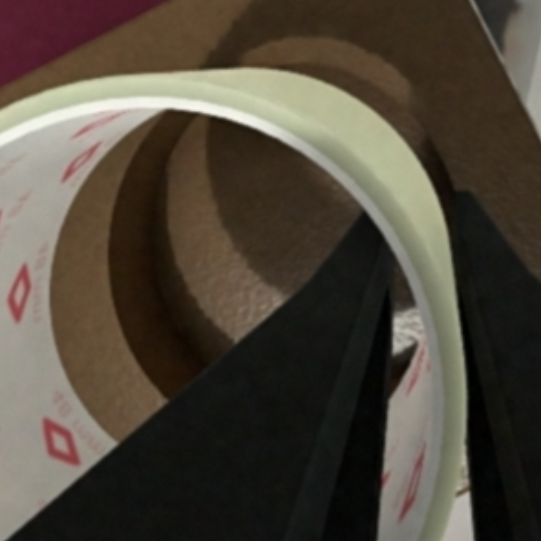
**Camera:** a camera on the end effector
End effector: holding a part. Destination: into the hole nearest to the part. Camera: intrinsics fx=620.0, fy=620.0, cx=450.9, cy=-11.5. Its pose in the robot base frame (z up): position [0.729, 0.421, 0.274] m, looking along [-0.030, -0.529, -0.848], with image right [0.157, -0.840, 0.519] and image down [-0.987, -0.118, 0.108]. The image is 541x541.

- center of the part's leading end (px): (242, 278)
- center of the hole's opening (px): (280, 245)
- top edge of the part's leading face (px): (250, 68)
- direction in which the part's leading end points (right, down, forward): [-0.04, 0.11, 0.99]
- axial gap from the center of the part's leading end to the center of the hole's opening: 2.5 cm
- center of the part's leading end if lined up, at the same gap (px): (233, 277)
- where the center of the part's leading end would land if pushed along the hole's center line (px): (288, 246)
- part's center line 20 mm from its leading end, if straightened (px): (190, 315)

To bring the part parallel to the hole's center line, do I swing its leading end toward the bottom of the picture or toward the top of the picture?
down

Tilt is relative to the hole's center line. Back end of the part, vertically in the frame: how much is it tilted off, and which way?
2°, down

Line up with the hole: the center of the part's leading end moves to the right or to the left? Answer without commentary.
left

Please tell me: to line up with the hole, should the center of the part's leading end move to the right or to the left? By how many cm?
0.2 cm left

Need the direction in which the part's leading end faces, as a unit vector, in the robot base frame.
[-0.14, -0.50, -0.85]

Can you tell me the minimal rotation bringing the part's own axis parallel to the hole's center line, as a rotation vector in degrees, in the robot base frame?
[-9, 1, 1]

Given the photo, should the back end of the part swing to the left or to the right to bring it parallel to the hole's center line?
left

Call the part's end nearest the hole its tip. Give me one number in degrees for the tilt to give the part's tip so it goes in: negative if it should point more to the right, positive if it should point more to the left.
-9°
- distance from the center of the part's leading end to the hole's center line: 0.2 cm
